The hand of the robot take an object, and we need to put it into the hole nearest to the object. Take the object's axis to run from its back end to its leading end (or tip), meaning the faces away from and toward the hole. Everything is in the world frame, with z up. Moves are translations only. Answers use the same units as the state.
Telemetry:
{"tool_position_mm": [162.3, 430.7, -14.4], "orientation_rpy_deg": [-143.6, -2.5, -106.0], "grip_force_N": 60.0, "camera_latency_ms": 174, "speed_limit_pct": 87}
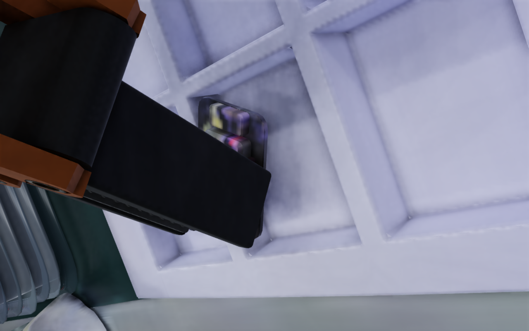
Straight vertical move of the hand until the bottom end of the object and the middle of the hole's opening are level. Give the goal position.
[162.3, 430.7, -18.4]
